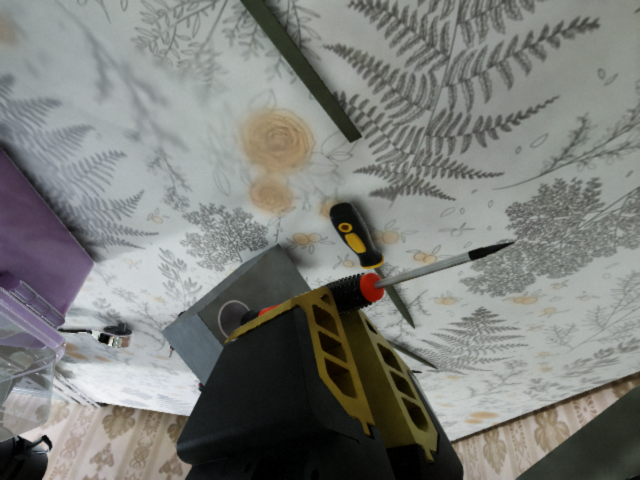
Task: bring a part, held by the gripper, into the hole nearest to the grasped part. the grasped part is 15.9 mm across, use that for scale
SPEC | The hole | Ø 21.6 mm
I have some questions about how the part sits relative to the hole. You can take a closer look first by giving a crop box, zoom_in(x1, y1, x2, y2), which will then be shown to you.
zoom_in(200, 280, 300, 380)
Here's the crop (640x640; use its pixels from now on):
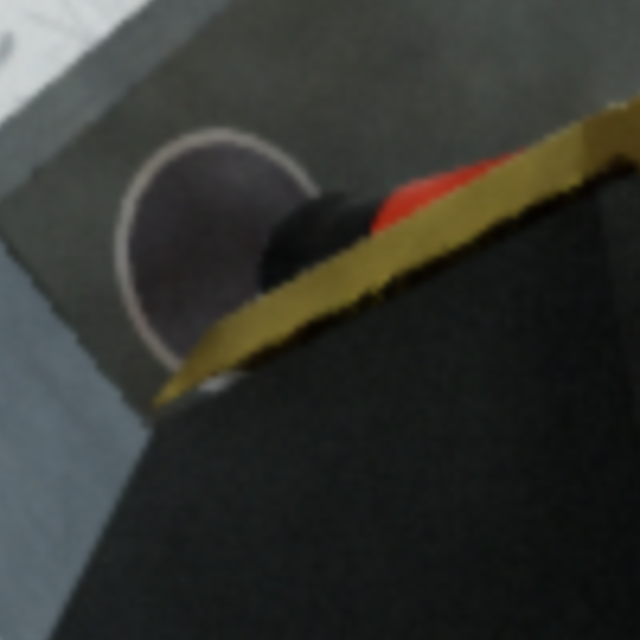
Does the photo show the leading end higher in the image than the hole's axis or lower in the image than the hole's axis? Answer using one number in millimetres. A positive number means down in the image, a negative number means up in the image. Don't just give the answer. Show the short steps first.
Leading end at (331, 287), hole at (234, 260)
Gap along the axis ≈ 9.7 mm
Pushed straight in, it lands at (266, 313)
Its miss has a component of 61.2 px down in the image
Scale that way ≈ 11.26 px/mm
Offset = 61.2 / 11.26 = 5.4 mm
So: 5.4
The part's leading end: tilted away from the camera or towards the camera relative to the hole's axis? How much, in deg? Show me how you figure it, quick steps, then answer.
If it were straight, the part would be seen about 39° from end-on
It's seen about 30° from end-on
Its back end leans 39 - 30 = 9° towards the camera, so its leading end points away from the camera
So: Away, 9°
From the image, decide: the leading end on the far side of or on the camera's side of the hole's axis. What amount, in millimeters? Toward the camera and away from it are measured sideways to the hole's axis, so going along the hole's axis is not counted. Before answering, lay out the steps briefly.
Leading end at (331, 287), hole at (234, 260)
Gap along the axis ≈ 9.7 mm
Pushed straight in, it lands at (266, 313)
Its miss has a component of 12.4 px away from the camera
Scale that way ≈ 9.28 px/mm
Offset = 12.4 / 9.28 = 1.3 mm
So: Far side, 1.3 mm
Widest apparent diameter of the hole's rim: 243 px
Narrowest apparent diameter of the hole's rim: 200 px
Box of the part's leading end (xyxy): [248, 196, 410, 380]
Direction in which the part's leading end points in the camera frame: [-0.62, 0.32, 0.71]
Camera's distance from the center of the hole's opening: 21.4 cm
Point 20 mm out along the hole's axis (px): (371, 202)
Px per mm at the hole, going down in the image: 11.2
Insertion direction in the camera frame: [-0.72, 0.38, 0.59]
